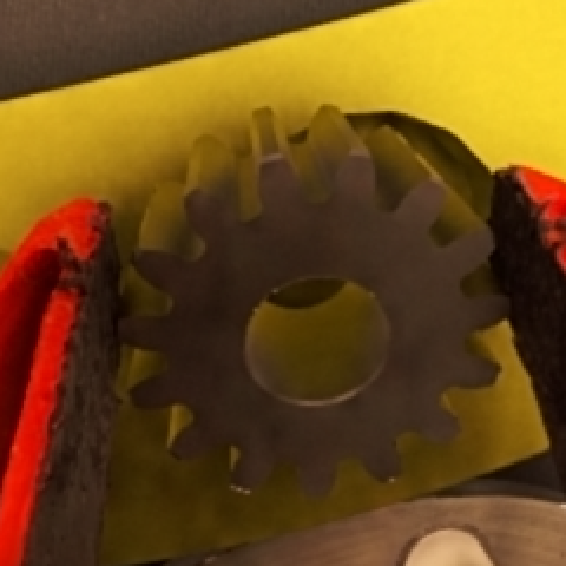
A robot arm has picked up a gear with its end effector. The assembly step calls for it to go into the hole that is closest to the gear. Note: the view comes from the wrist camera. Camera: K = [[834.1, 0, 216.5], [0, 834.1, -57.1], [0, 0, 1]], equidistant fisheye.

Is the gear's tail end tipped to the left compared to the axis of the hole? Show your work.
Leading end at [298, 257]
20 mm back along its center line: [313, 320]
If it were straight, that would be at [321, 295]
The difference has a component of 7.9 px to the left
At about 9.06 px/mm, that's 7.9 / 9.06 = 0.9 mm
Its tail end leans asin(0.9 / 20) = 3° that way, so its leading end points to the right
Answer: yes
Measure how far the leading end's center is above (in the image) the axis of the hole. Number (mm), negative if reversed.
2.3
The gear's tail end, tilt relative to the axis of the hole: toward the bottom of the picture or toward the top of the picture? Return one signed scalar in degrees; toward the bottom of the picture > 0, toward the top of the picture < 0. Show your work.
Leading end at [298, 257]
20 mm back along its center line: [313, 320]
If it were straight, that would be at [321, 295]
The difference has a component of 25.2 px toward the bottom of the picture
At about 8.53 px/mm, that's 25.2 / 8.53 = 3.0 mm
Its tail end leans asin(3.0 / 20) = 9° that way, so its leading end points toward the top of the picture
Answer: 9
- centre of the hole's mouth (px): [370, 260]
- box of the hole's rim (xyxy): [218, 111, 511, 398]
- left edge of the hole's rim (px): [217, 264]
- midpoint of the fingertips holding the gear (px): [303, 253]
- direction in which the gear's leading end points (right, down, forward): [0.01, 0.01, 1.00]
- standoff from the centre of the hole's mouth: 6.1 mm
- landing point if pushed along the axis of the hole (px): [292, 248]
